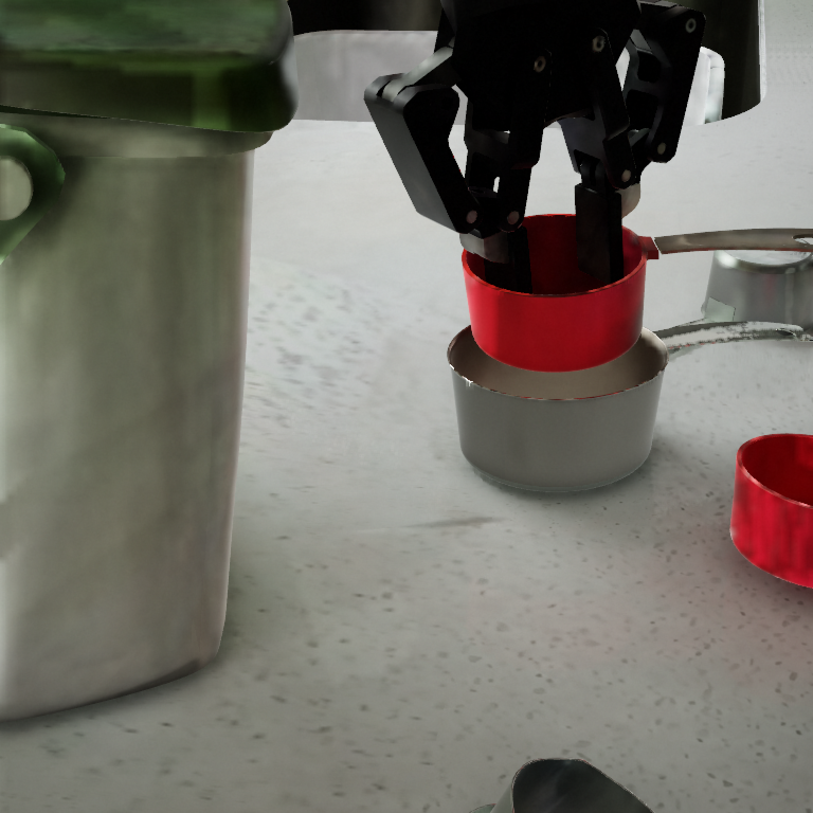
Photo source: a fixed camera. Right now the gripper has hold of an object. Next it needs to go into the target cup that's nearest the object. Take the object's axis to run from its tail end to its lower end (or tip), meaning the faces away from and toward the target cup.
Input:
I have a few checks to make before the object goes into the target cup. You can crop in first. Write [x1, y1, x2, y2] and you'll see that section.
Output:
[330, 50, 730, 450]
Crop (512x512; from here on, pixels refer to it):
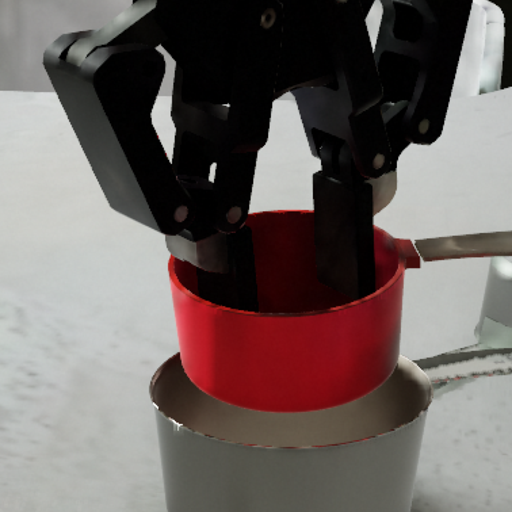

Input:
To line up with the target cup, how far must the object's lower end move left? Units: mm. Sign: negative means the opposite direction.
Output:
-0.3

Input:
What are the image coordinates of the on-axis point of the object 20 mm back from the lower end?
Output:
[288, 306]

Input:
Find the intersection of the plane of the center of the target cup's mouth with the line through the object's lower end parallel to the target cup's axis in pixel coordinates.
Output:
[289, 385]

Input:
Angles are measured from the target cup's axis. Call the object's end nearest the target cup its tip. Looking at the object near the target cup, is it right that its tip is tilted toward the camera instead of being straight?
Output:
No

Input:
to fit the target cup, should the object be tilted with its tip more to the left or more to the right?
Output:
left

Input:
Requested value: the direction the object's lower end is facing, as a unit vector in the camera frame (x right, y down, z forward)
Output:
[0.07, 0.85, 0.52]

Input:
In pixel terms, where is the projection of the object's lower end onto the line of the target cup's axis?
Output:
[291, 364]

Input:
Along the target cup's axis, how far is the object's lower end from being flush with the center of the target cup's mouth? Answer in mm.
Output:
7.6 mm

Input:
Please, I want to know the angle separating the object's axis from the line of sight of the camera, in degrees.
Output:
61

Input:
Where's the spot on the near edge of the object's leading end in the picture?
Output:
[289, 416]

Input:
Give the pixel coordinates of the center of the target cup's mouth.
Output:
[290, 386]

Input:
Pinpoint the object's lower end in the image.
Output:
[290, 363]
